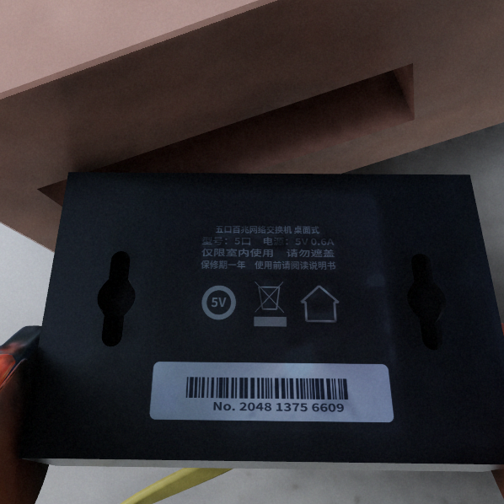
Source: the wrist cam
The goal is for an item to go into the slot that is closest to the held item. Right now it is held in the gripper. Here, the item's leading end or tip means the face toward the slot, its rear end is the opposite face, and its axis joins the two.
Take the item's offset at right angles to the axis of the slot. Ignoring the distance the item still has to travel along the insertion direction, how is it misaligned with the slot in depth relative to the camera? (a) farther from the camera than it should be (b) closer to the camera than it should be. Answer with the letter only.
a
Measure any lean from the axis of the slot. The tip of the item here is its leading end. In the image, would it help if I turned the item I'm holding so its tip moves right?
No
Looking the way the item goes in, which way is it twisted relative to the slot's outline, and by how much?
Clockwise, 15°
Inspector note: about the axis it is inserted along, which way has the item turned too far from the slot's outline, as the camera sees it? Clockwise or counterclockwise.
clockwise
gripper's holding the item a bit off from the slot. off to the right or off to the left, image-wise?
to the right
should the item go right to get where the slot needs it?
no
